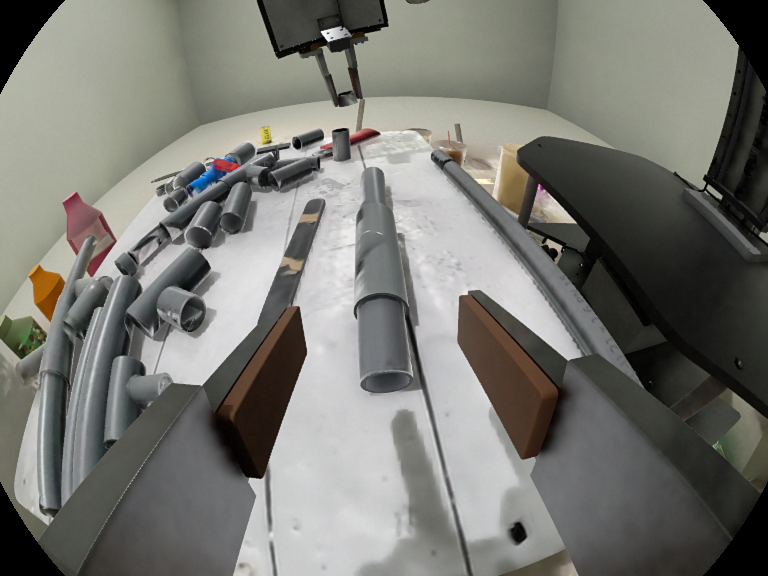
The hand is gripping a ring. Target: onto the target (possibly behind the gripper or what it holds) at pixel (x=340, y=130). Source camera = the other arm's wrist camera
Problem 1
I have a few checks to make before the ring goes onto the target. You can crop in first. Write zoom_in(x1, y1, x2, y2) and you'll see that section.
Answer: zoom_in(310, 50, 410, 150)
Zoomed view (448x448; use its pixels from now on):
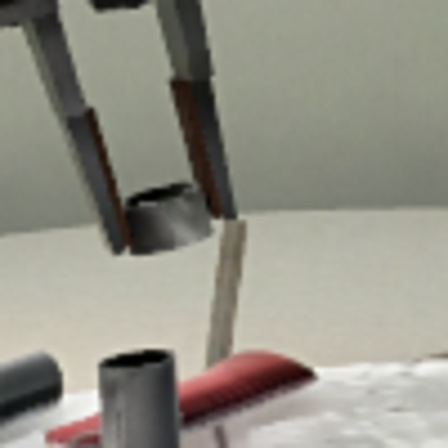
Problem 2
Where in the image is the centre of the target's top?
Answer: [136, 358]
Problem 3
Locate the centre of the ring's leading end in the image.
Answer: [172, 243]
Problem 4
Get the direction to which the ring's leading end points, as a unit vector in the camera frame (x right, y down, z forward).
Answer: [0.20, 0.66, 0.72]
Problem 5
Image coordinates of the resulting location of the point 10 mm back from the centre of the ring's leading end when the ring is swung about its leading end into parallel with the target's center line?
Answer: [169, 213]
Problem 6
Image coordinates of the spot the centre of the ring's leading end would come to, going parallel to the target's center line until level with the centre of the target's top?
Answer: [180, 352]
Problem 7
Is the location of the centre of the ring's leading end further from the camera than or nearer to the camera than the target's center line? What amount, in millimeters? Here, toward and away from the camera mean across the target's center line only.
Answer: Can't tell exactly from this view: probably between 5 mm nearer and 21 mm further. I'd look again from closer, or from another side.
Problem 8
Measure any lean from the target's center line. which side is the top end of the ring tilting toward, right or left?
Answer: left
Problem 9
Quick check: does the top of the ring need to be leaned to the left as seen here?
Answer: No.
